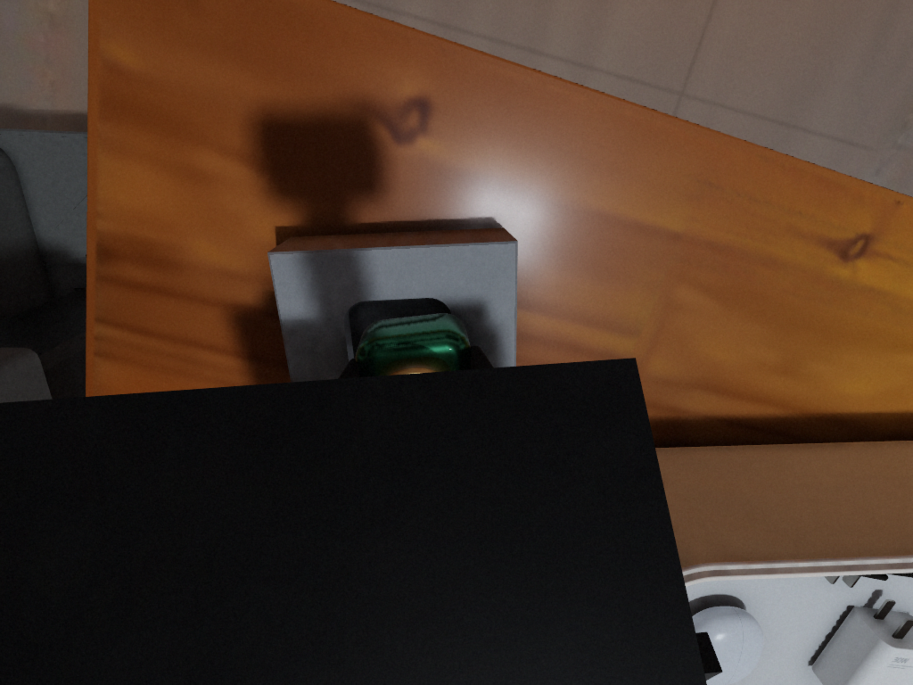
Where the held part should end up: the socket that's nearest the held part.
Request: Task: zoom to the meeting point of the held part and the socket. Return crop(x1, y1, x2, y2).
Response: crop(290, 230, 550, 490)
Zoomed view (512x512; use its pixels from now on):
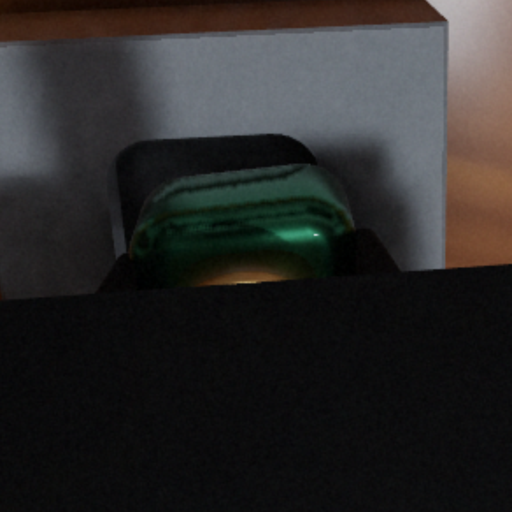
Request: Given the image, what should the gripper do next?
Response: Turn the held part 4° clockwise, as seen from its back end. Shift the held part 7.0 mm to the left and 3.8 mm toward the viewer. Then slide it straight in.
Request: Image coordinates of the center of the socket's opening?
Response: [218, 237]
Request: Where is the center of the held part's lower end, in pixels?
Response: [252, 261]
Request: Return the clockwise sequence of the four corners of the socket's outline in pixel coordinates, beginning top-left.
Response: [100, 142], [318, 131], [325, 323], [125, 335]
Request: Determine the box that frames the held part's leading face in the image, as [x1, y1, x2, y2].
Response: [137, 157, 357, 358]
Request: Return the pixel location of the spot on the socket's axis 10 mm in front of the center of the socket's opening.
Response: [216, 257]
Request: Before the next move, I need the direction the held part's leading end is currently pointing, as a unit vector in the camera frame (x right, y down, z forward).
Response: [-0.07, -0.37, 0.93]
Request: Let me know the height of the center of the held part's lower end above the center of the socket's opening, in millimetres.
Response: 2.3 mm
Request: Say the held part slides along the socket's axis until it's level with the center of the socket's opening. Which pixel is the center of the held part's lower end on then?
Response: [252, 256]
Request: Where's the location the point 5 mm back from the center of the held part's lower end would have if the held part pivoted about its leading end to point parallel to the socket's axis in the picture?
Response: [251, 272]
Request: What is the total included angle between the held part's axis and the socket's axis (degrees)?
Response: 0°
